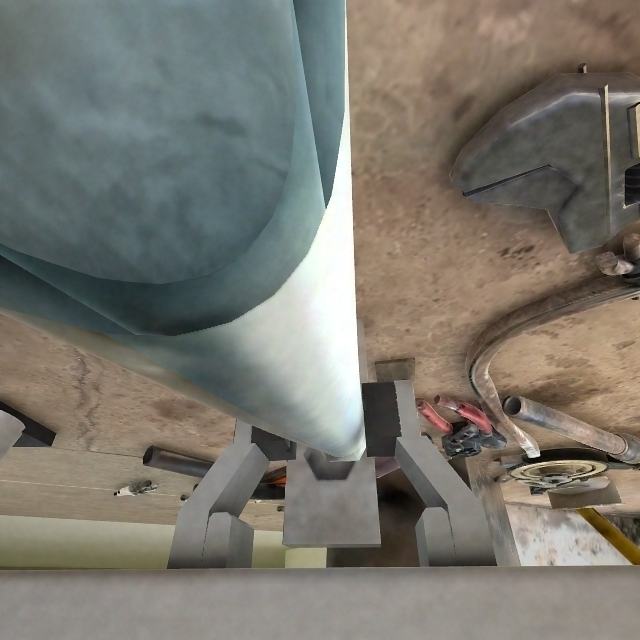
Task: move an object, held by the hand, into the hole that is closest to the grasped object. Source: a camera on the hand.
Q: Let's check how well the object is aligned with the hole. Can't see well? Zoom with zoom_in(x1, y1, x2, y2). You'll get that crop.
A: zoom_in(220, 300, 480, 560)
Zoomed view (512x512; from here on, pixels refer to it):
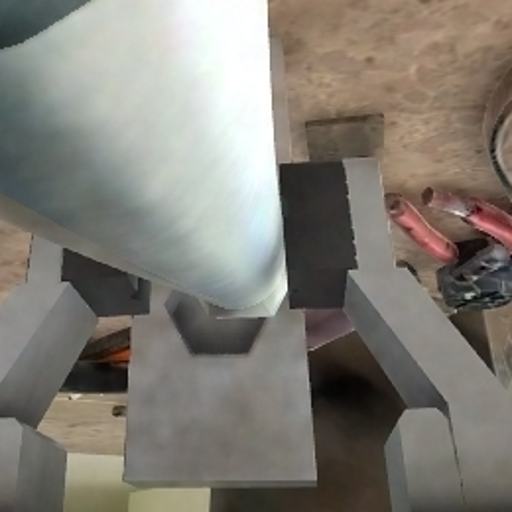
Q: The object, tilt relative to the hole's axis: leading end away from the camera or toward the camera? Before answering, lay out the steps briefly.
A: Leading end at [244, 267]
50 mm back along its center line: [229, 243]
If it were straight, that would be at [226, 183]
The difference has a component of 56.1 px toward the camera
At about 4.97 px/mm, that's 56.1 / 4.97 = 11.3 mm
Its rear end leans asin(11.3 / 50) = 13° that way, so its leading end points away from the camera
Answer: away
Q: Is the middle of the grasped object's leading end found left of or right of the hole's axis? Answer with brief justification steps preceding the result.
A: Leading end at [244, 267], hole at [218, 303]
Gap along the axis ≈ 26.8 mm
Pushed straight in, it lands at [251, 298]
Its miss has a component of 32.8 px right
Scale that way ≈ 3.59 px/mm
Offset = 32.8 / 3.59 = 9.1 mm
Answer: right
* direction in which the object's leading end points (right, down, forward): [0.12, 0.37, 0.92]
